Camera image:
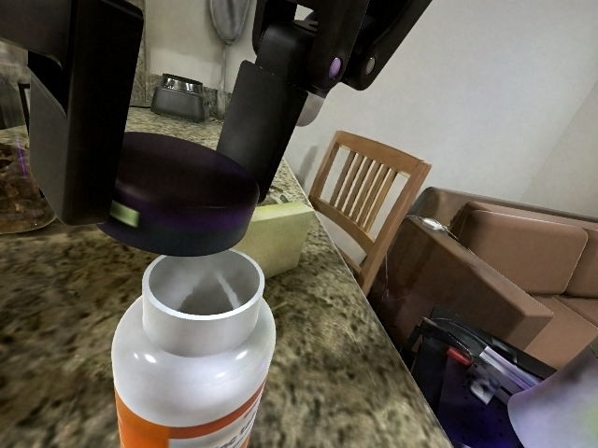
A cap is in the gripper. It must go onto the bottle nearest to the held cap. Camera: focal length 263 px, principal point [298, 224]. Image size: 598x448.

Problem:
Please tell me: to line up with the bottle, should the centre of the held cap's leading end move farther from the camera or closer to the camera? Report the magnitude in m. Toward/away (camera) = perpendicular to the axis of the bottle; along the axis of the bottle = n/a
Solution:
0.0059 m closer
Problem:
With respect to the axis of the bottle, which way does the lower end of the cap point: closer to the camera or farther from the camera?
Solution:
Farther
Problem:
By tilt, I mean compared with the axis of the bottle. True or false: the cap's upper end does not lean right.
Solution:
false
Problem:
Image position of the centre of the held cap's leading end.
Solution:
[176, 209]
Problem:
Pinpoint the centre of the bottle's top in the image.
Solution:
[208, 275]
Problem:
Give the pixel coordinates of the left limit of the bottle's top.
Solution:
[142, 275]
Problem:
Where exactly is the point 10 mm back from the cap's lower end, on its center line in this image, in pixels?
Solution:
[183, 177]
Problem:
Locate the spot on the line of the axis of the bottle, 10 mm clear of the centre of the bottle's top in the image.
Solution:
[211, 247]
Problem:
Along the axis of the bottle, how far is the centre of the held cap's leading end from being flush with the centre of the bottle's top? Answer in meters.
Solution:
0.0182 m
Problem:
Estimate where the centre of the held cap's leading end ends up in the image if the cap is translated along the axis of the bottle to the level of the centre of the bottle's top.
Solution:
[174, 263]
